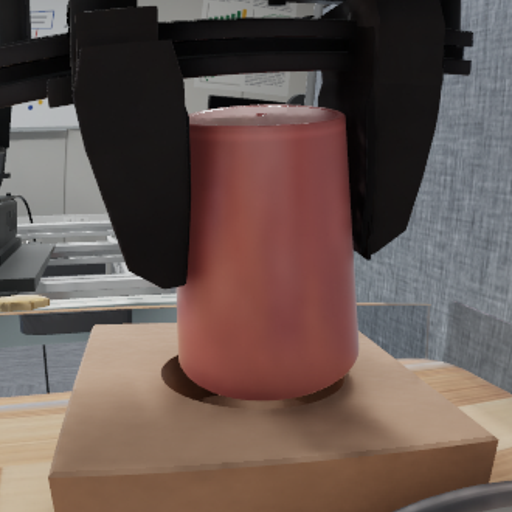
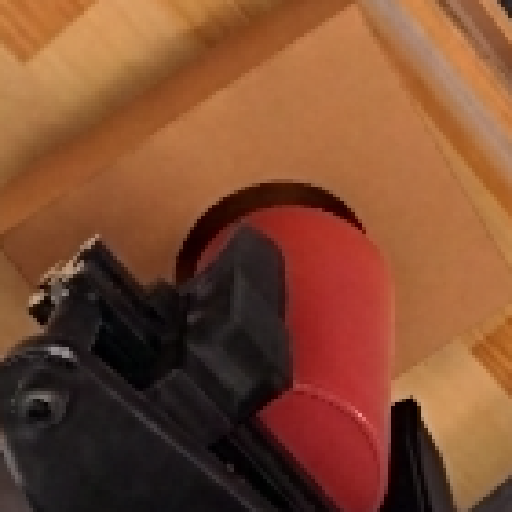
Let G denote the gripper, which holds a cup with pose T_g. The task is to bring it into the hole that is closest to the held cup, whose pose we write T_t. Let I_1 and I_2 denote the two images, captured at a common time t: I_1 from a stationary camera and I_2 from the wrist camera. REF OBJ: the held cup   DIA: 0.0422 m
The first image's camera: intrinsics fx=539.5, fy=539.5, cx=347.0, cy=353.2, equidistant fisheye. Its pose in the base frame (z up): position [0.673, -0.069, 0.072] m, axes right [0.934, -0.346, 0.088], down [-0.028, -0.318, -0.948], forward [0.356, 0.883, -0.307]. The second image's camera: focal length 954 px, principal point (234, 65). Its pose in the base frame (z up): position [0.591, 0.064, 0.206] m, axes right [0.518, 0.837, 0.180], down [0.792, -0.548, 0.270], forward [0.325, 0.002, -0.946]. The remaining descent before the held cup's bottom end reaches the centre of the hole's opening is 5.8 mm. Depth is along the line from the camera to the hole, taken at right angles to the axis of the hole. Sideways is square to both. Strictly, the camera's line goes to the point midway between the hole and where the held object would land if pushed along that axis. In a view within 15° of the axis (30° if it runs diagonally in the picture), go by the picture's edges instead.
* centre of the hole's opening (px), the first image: (252, 371)
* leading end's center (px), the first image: (268, 346)
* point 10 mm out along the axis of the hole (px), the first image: (254, 329)
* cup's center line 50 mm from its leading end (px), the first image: (261, 128)
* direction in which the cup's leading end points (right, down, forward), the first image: [-0.03, 0.84, 0.54]
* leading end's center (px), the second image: (292, 298)
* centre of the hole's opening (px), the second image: (274, 275)
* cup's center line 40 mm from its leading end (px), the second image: (286, 420)
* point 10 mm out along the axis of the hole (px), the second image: (285, 298)
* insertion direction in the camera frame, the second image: [-0.18, -0.27, 0.95]
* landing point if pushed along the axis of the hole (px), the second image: (286, 285)
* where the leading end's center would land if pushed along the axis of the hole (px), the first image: (267, 369)
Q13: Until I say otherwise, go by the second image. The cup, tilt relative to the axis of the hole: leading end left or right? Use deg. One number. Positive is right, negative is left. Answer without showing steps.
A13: 14
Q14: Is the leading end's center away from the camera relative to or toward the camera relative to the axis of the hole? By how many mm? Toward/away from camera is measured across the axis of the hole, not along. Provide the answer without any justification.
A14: away, 3.5 mm
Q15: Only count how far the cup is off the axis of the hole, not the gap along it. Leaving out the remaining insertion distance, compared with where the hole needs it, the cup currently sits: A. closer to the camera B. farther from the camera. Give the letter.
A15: B
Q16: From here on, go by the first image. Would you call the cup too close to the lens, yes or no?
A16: No
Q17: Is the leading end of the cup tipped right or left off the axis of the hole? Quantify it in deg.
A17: right, 5°
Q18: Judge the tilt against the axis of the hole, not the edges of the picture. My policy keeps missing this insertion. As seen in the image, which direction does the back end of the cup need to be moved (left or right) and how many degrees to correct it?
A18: Right, 5 degrees
